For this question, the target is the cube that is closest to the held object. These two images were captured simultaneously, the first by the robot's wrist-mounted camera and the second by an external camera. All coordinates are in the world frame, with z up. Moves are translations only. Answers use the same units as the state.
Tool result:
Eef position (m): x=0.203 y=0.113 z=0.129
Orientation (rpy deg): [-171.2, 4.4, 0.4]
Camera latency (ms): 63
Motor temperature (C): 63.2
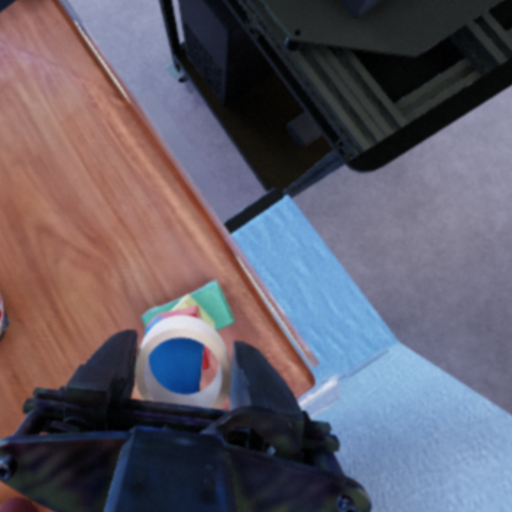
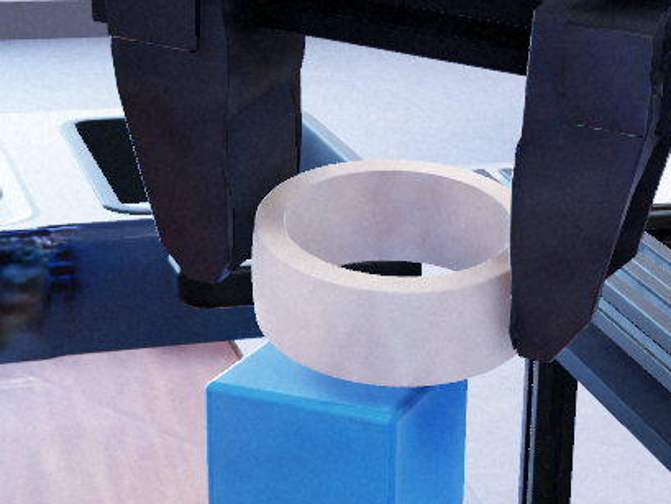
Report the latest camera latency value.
63 ms
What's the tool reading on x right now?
0.203 m
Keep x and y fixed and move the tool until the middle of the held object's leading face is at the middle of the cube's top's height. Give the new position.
x=0.203 y=0.113 z=0.122
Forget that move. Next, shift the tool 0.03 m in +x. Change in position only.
x=0.030 y=0.000 z=0.000
